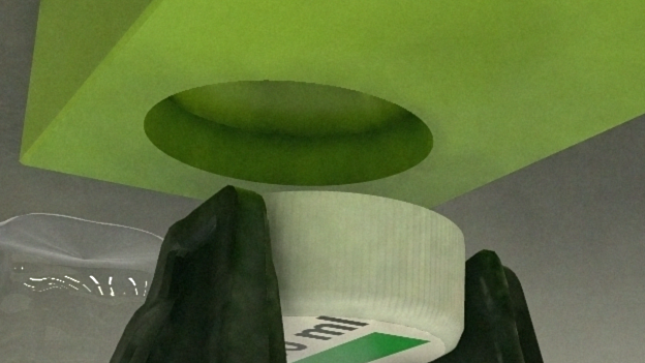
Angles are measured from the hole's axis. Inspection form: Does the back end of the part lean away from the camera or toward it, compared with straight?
The back end leans 3° toward the camera.

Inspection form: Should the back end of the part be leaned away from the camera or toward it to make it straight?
The back end should be leaned 3° away from the camera.

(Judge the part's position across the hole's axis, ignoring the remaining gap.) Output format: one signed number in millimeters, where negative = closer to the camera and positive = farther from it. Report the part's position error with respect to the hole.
-6.6

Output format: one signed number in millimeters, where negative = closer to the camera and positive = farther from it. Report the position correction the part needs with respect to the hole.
6.6

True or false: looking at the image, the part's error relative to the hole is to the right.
True

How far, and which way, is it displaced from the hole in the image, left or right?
4.4 mm right

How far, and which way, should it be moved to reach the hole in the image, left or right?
4.4 mm left
